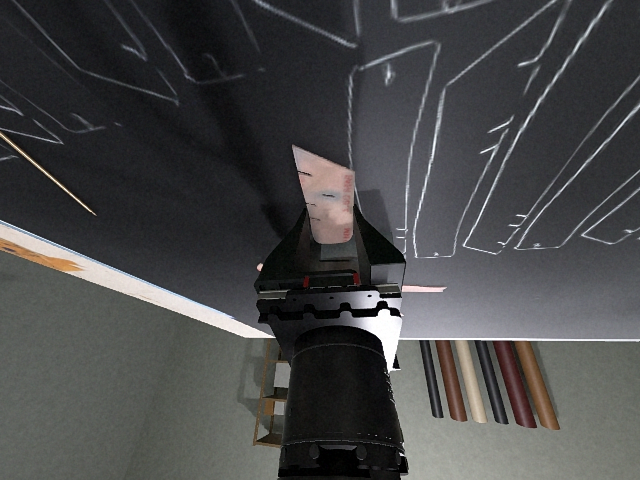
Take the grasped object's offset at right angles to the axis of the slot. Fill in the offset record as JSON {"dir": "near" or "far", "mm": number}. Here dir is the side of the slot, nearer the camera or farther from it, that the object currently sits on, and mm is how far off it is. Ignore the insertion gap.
{"dir": "far", "mm": 14.5}

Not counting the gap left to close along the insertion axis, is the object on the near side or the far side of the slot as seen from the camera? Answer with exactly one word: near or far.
far

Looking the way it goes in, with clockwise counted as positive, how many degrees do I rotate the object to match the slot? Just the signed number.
+3.7

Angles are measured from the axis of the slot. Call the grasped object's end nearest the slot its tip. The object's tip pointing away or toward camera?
toward

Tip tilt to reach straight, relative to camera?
4.7° away from the camera.

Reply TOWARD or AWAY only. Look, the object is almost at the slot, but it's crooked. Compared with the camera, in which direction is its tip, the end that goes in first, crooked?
TOWARD
